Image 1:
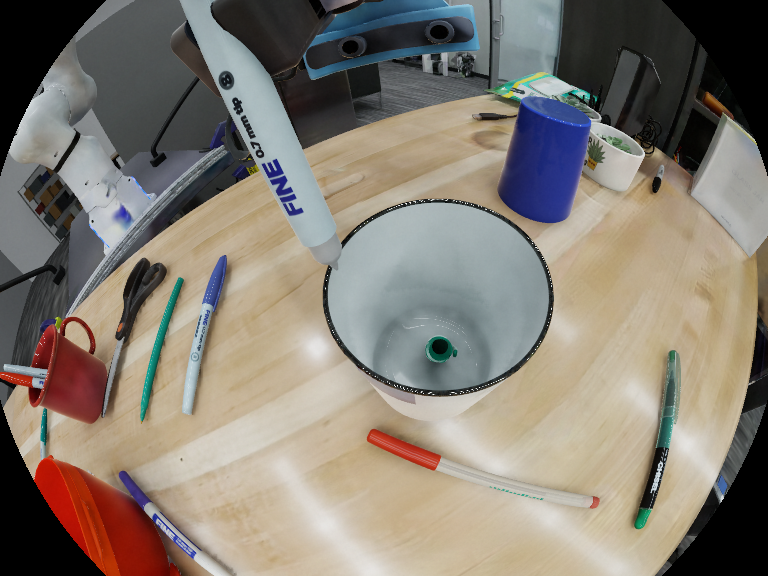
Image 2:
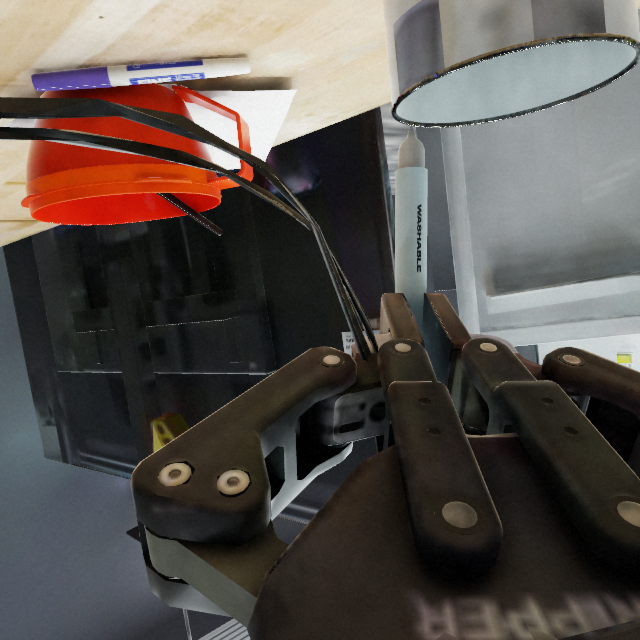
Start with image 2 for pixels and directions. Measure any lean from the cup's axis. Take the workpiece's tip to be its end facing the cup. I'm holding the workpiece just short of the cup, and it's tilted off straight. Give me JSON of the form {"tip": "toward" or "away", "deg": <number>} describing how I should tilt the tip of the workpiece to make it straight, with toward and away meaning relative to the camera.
{"tip": "toward", "deg": 6}
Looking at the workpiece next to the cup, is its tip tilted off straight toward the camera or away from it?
Its tip is tilted off away from the camera.
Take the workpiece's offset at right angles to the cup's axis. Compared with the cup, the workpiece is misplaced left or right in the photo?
Left
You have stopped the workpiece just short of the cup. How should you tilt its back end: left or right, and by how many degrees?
Right, 6°
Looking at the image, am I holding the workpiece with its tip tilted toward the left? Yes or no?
No
